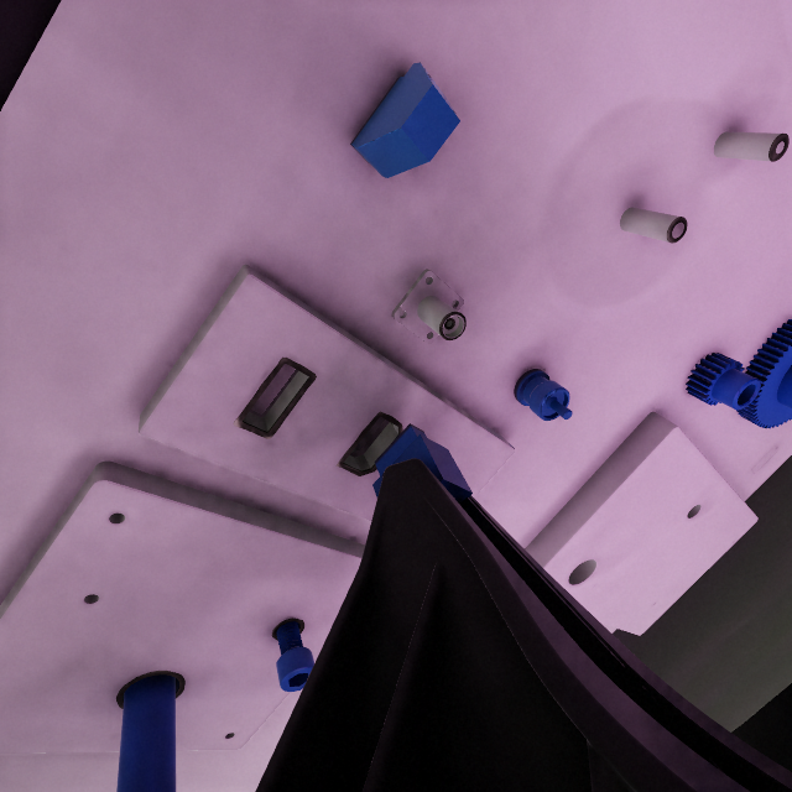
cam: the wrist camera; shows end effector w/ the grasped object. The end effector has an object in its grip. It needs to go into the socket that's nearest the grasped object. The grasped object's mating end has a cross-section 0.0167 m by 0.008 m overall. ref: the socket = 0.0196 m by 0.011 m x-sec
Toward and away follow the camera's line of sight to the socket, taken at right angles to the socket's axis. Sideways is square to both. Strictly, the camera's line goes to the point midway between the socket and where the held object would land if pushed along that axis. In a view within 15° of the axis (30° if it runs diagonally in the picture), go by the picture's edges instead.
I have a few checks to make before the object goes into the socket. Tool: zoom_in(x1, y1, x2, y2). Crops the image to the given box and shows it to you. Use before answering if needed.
zoom_in(330, 340, 500, 510)
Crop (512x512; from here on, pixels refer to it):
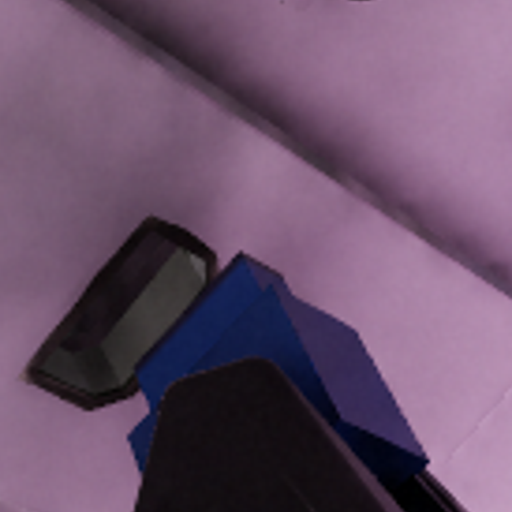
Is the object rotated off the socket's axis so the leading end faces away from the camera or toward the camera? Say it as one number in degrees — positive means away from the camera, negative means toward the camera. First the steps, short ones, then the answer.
If it were straight, the object would be seen about 43° from end-on
It's seen about 46° from end-on
Its rear end leans 46 - 43 = 3° away from the camera, so its leading end points toward the camera
=> -3
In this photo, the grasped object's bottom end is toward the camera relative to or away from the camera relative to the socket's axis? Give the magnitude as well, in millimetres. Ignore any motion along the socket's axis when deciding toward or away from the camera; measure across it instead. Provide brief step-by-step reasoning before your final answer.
Leading end at (213, 323), socket at (130, 320)
Gap along the axis ≈ 9.4 mm
Pushed straight in, it lands at (178, 274)
Its miss has a component of 12.4 px toward the camera
Scale that way ≈ 7.2 px/mm
Offset = 12.4 / 7.2 = 1.7 mm
=> toward, 1.7 mm
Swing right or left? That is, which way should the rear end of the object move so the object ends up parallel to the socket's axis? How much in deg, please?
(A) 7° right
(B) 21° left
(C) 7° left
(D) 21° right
A
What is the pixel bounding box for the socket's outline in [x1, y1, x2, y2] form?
[42, 233, 208, 397]
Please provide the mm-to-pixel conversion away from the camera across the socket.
7.2
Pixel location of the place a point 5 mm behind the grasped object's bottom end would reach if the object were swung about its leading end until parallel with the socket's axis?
(233, 352)
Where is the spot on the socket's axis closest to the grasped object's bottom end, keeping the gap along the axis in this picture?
(162, 372)
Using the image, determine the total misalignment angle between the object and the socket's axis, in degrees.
7°
